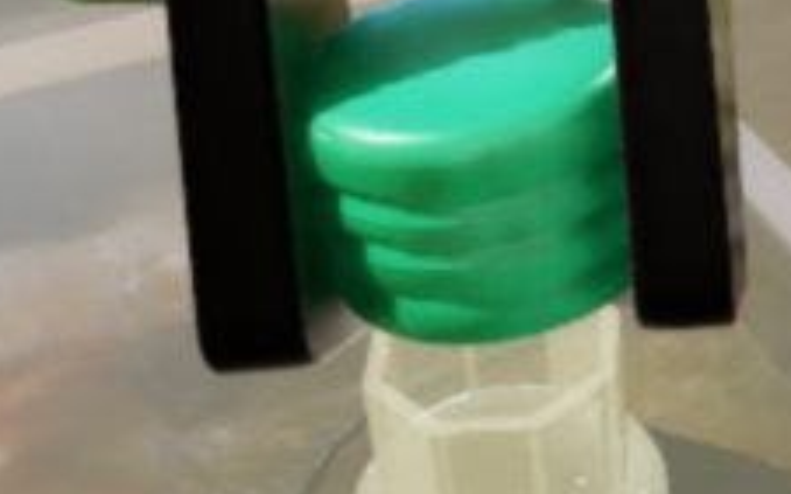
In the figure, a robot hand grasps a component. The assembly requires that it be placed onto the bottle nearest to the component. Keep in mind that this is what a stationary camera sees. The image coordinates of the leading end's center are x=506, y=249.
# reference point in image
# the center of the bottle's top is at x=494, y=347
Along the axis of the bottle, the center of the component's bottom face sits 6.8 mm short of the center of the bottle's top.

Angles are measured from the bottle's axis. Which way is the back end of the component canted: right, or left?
It's canted left.

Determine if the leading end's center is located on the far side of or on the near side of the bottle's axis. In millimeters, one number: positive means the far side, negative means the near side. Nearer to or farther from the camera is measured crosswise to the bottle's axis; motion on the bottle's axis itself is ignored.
+3.3

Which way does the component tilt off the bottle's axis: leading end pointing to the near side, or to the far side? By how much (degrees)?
4° to the near side

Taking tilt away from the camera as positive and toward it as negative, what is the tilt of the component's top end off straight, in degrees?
+4°

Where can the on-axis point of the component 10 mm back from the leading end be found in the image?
x=482, y=139

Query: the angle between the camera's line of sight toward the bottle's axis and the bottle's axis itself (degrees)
50

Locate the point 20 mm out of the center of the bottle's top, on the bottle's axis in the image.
x=468, y=133

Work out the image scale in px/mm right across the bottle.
13.3

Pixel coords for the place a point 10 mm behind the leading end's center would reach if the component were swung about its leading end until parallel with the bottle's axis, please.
x=494, y=142

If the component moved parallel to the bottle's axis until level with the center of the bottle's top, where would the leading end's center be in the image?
x=513, y=317
